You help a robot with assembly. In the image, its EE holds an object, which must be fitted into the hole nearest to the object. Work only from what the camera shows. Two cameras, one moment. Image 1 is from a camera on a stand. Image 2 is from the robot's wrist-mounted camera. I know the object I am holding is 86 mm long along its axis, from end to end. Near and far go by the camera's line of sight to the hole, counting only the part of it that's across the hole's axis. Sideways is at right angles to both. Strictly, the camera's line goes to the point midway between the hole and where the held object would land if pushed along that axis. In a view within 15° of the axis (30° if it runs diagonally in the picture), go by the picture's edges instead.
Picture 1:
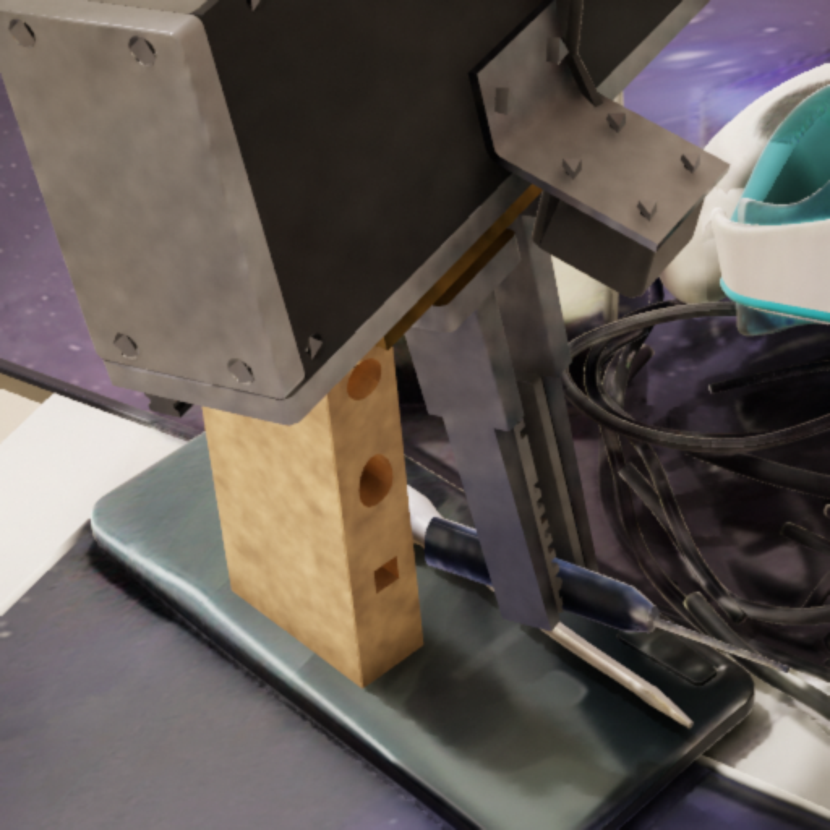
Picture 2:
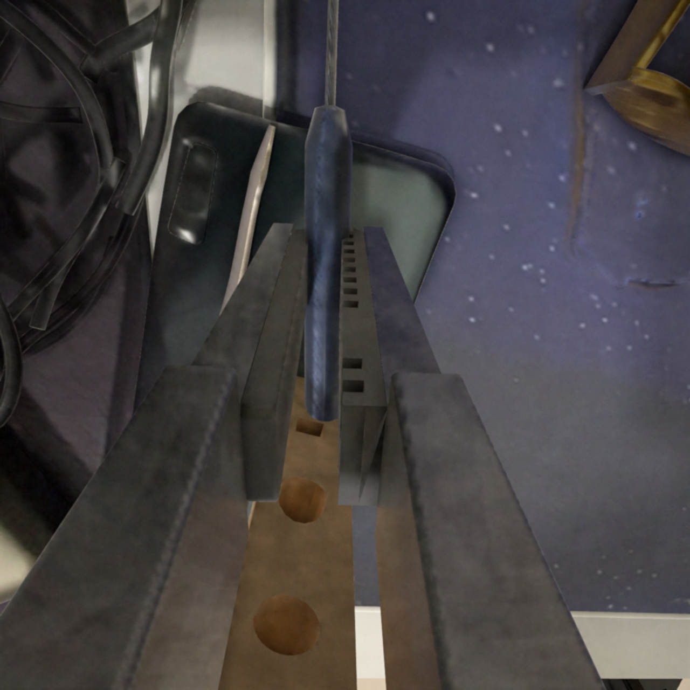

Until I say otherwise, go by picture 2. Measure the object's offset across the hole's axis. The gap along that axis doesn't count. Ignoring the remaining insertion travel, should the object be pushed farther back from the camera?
No.
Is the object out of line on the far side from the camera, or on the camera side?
On the far side from the camera, 7.0 mm.
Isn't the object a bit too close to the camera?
No
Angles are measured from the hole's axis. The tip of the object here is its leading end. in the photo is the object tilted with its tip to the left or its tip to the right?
right
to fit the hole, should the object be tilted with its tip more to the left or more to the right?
left
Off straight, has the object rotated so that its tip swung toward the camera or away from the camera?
Away from the camera
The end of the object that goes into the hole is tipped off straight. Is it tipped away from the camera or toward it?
away
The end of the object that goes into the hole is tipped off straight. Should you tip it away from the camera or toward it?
toward
